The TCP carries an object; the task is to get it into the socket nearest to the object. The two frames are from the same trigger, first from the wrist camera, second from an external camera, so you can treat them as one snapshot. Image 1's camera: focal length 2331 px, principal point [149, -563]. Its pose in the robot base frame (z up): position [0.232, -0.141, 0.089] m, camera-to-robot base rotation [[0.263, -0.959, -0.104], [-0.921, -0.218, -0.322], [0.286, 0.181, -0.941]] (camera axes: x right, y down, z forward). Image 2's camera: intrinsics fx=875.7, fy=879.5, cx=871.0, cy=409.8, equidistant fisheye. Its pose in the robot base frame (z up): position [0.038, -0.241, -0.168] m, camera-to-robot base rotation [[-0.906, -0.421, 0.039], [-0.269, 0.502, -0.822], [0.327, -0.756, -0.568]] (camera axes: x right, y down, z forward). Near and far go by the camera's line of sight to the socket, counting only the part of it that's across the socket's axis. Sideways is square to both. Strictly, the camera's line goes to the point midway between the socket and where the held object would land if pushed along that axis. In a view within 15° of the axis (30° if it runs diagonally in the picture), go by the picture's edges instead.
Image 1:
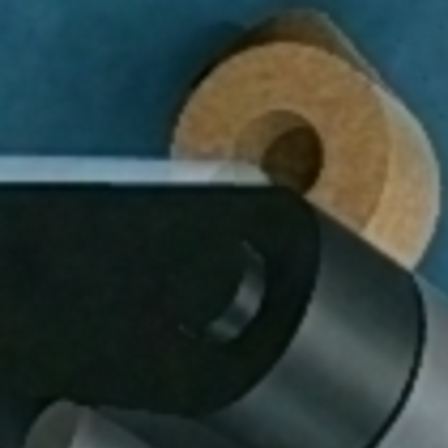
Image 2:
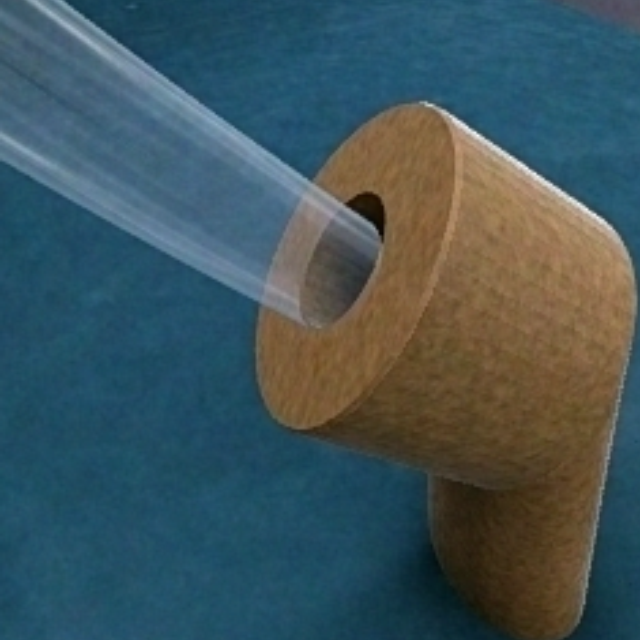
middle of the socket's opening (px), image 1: [277, 157]
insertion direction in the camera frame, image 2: [0.39, 0.26, 0.88]
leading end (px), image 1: [238, 199]
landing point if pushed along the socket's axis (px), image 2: [369, 289]
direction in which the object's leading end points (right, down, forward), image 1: [0.38, 0.29, 0.88]
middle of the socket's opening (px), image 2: [341, 258]
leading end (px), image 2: [338, 274]
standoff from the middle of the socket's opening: 4 mm
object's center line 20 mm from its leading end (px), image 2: [174, 174]
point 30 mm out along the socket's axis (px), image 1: [208, 113]

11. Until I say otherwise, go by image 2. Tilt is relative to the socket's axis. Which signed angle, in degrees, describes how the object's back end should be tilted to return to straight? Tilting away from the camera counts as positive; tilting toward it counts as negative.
+10°

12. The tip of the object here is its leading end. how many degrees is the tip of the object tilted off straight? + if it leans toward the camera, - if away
-10°
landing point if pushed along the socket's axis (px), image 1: [246, 204]

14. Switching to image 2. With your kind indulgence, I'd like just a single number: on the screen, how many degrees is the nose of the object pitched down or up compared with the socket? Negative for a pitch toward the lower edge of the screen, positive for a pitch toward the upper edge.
-4°

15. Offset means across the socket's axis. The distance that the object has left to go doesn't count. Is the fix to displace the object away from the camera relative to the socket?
Yes

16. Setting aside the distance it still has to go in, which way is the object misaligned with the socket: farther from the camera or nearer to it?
Nearer

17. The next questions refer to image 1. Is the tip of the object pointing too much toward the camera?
No
